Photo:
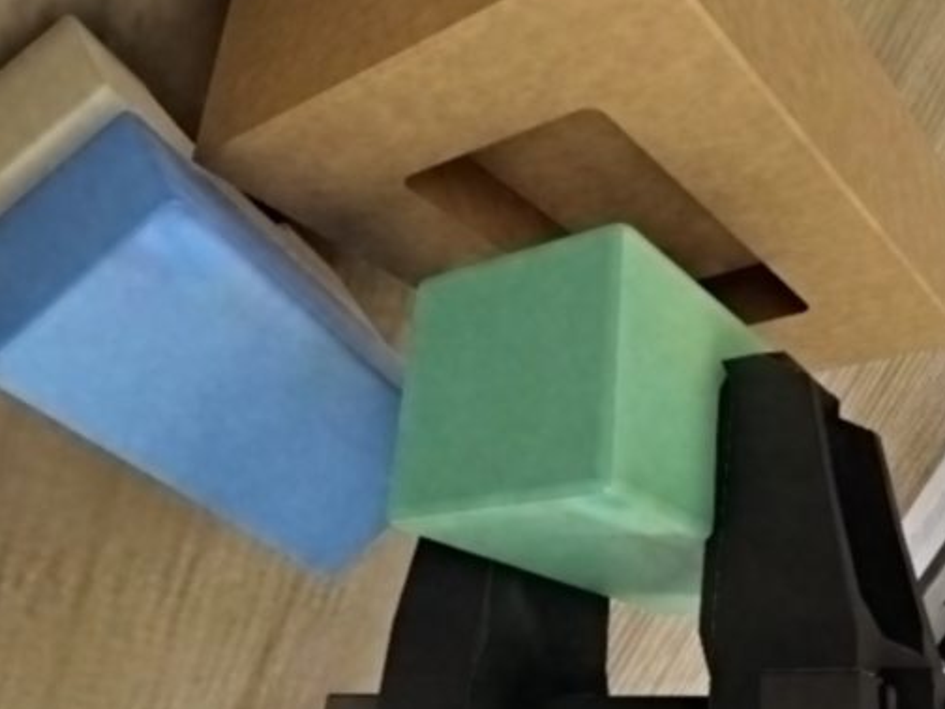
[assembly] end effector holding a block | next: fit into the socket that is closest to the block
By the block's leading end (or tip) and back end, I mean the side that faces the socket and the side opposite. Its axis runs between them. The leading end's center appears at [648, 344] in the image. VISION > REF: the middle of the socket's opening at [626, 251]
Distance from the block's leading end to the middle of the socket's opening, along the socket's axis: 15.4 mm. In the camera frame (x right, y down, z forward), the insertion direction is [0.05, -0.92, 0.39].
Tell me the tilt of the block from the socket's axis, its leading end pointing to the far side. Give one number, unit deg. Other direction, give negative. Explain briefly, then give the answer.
If it were straight, the block would be seen about 65° from end-on
It's seen about 65° from end-on
Its back end leans 65 - 65 = 0°
Answer: 0
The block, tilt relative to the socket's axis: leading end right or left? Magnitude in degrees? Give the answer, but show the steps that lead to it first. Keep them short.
Leading end at [648, 344]
20 mm back along its center line: [643, 490]
If it were straight, that would be at [644, 491]
The difference has a component of 0.5 px left
At about 8.07 px/mm, that's 0.5 / 8.07 = 0.1 mm
Its back end leans asin(0.1 / 20) = 0° that way
Answer: 0 degrees
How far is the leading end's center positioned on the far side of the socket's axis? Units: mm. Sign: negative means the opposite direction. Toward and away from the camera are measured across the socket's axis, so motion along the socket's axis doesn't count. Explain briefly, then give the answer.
Leading end at [648, 344], socket at [626, 251]
Gap along the axis ≈ 15.4 mm
Pushed straight in, it lands at [652, 242]
Its miss has a component of 9.7 px to the near side
Scale that way ≈ 3.64 px/mm
Offset = 9.7 / 3.64 = 2.7 mm
Answer: -2.7
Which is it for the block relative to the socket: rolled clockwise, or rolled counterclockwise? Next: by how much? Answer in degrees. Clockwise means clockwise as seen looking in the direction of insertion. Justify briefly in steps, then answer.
Across its leading end, its midline runs from [559, 365] to [750, 321]
Matched to the socket, that would run from [560, 365] to [749, 320]
So it's rolled about 1° clockwise
Answer: 1 degree clockwise
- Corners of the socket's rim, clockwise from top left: [397, 181], [591, 100], [814, 309], [649, 349]
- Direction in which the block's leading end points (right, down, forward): [0.05, -0.92, 0.39]
